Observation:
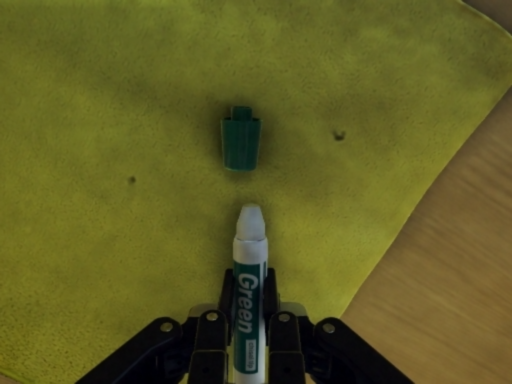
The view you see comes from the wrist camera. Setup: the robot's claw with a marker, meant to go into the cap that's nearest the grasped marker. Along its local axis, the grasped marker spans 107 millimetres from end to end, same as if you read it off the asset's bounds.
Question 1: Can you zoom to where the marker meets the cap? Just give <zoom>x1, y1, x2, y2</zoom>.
<zoom>170, 130, 350, 310</zoom>
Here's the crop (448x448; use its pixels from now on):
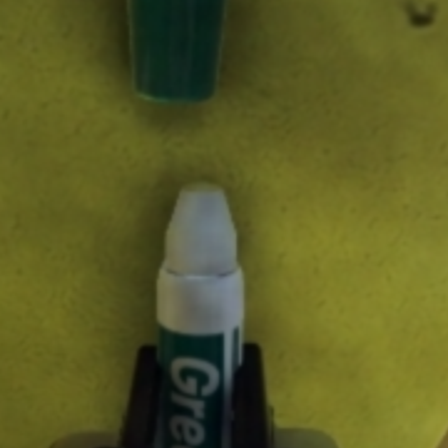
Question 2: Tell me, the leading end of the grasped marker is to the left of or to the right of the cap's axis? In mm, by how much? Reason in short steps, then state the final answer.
Leading end at [201, 187], cap at [174, 92]
Gap along the axis ≈ 19.6 mm
Pushed straight in, it lands at [205, 93]
Its miss has a component of 31.0 px to the right
Scale that way ≈ 5.18 px/mm
Offset = 31.0 / 5.18 = 6.0 mm
Answer: Right, 6.0 mm
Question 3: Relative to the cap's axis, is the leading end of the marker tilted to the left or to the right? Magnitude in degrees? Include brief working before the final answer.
Leading end at [201, 187]
50 mm back along its center line: [198, 414]
If it were straight, that would be at [193, 400]
The difference has a component of 5.8 px to the right
At about 4.62 px/mm, that's 5.8 / 4.62 = 1.3 mm
Its rear end leans asin(1.3 / 50) = 1° that way, so its leading end points to the left
Answer: Left, 1 degree
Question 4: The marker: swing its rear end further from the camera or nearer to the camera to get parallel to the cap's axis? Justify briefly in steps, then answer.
Leading end at [201, 187]
50 mm back along its center line: [198, 414]
If it were straight, that would be at [193, 400]
The difference has a component of 15.7 px nearer to the camera
At about 2.78 px/mm, that's 15.7 / 2.78 = 5.6 mm
Its rear end leans asin(5.6 / 50) = 6° that way, so its leading end points further from the camera
Answer: Further
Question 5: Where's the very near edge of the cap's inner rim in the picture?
[173, 102]
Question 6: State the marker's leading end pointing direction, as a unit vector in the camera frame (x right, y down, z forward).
[0.02, -0.98, -0.21]
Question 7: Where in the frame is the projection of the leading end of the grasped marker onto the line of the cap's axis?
[171, 186]
